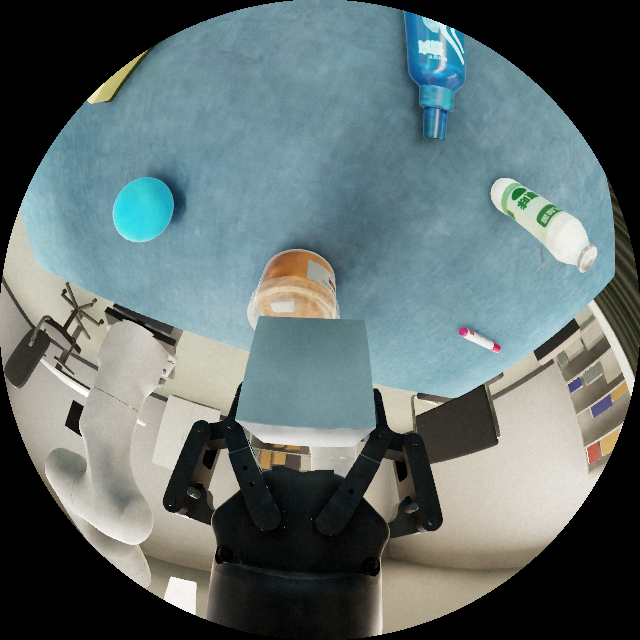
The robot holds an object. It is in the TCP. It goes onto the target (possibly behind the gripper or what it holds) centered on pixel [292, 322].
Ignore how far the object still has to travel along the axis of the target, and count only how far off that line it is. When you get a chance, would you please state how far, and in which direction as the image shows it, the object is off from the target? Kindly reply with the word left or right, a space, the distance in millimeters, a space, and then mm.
right 18 mm

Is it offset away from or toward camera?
Toward

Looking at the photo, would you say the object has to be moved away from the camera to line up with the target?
Yes

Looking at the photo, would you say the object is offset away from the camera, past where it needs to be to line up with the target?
No
